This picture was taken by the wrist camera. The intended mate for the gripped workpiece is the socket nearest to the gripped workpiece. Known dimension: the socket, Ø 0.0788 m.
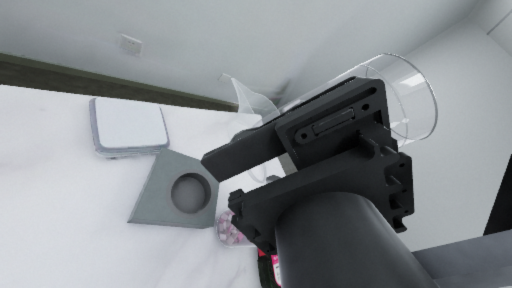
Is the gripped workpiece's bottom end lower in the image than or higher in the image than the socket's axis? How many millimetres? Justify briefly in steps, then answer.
Leading end at (251, 159), socket at (192, 191)
Gap along the axis ≈ 177.4 mm
Pushed straight in, it lands at (192, 194)
Its miss has a component of 2.0 px toward the bottom of the picture
Scale that way ≈ 0.51 px/mm
Offset = 2.0 / 0.51 = 3.9 mm
Answer: 3.9 mm lower
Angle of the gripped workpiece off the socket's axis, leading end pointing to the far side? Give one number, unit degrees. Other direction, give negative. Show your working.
If it were straight, the gripped workpiece would be seen about 49° from end-on
It's seen about 68° from end-on
Its back end leans 68 - 49 = 19° to the far side, so its leading end points to the near side
Answer: -19
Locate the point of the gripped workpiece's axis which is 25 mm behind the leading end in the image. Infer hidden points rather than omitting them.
(269, 152)
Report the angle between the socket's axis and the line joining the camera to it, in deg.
26
